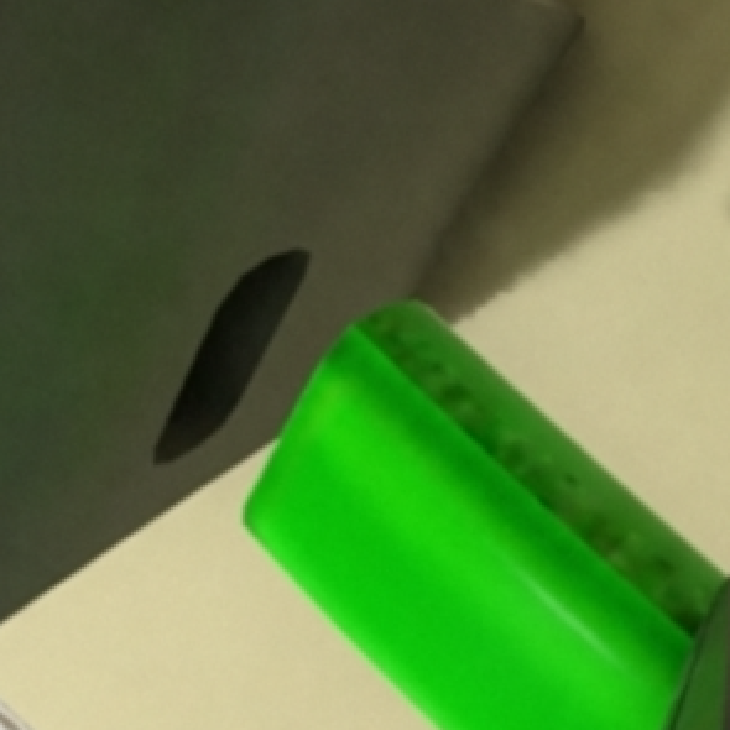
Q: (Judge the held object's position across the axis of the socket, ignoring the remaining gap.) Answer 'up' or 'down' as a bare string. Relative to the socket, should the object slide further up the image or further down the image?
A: down

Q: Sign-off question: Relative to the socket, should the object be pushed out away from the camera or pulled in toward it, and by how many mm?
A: Out away from the camera, 13.4 mm

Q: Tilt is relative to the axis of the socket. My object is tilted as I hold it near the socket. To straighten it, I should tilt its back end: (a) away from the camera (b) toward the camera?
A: a

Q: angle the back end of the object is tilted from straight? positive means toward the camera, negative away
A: +8.4°

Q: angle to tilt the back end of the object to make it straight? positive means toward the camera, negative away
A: -8.4°

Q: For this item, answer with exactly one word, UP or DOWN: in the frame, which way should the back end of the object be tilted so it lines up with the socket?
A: UP

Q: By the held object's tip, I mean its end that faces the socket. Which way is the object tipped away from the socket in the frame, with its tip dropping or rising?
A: rising
